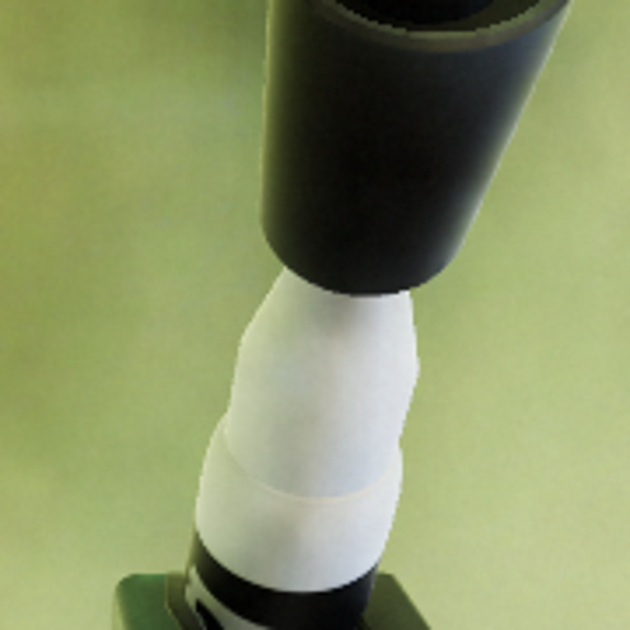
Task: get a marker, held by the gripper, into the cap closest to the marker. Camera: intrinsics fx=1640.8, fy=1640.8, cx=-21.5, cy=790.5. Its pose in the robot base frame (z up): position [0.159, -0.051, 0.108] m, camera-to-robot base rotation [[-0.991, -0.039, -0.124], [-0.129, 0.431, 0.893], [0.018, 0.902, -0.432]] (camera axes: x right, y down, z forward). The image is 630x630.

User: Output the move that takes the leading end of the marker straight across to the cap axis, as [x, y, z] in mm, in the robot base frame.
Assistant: [-0.1, 0.0, -0.1]
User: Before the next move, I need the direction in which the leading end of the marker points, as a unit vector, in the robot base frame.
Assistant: [0.11, -0.98, -0.17]
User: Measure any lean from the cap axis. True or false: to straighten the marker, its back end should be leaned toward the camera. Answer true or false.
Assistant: false
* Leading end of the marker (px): (352, 253)
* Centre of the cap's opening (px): (361, 216)
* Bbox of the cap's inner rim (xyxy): [262, 142, 462, 293]
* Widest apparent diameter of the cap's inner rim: 201 px
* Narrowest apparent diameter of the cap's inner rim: 149 px
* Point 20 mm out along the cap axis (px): (319, 389)
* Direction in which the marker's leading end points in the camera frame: [0.01, -0.58, -0.82]
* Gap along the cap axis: 3.7 mm
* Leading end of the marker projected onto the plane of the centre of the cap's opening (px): (361, 217)
